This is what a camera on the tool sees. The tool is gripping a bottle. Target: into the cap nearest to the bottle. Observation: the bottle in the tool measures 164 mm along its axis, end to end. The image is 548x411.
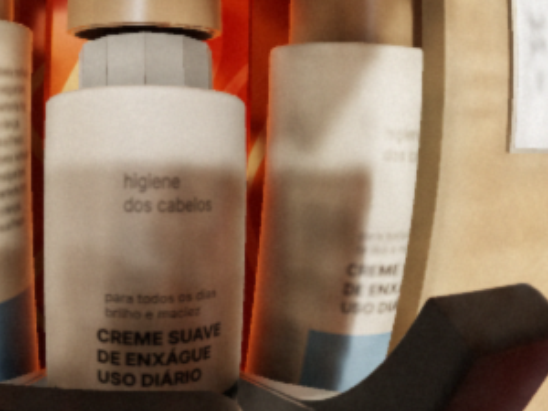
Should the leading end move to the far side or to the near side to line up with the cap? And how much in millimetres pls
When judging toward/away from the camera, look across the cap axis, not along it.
Unclear from this view: probably between 18 mm to the near side and 1 mm to the far side. A closer look or another angle would help.

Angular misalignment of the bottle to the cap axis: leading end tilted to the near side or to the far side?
Far side

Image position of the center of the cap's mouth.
(143, 35)

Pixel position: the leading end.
(145, 51)

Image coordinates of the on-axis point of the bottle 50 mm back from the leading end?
(144, 220)

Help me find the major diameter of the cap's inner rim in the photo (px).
138 px

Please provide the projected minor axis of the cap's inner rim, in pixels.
17 px

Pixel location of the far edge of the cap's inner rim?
(144, 43)

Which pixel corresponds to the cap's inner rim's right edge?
(213, 37)

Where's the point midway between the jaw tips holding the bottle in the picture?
(138, 380)

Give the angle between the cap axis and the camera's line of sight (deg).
83 degrees

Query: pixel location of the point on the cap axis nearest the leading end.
(143, 51)

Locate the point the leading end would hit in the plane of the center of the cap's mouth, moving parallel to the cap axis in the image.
(145, 36)
